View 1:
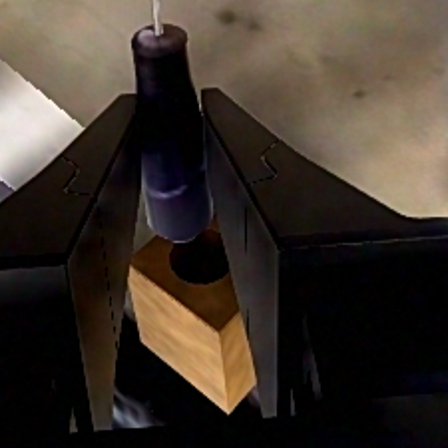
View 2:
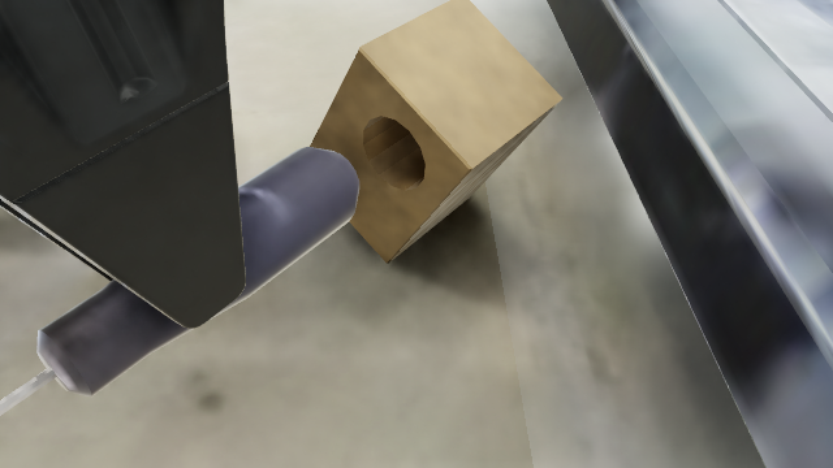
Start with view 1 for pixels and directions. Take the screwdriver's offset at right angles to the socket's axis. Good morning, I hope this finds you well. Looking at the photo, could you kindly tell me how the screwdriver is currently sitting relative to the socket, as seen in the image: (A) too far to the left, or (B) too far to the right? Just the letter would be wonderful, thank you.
A
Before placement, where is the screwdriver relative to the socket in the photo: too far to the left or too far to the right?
It's too far to the left.
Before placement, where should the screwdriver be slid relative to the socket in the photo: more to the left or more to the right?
It should be slid more to the right.
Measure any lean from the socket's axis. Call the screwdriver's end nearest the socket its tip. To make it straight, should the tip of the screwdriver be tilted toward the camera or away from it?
The tip should be tilted 1.7° away from the camera.
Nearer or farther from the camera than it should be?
nearer
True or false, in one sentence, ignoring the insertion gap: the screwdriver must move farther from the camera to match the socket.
True, it must move farther from the camera.
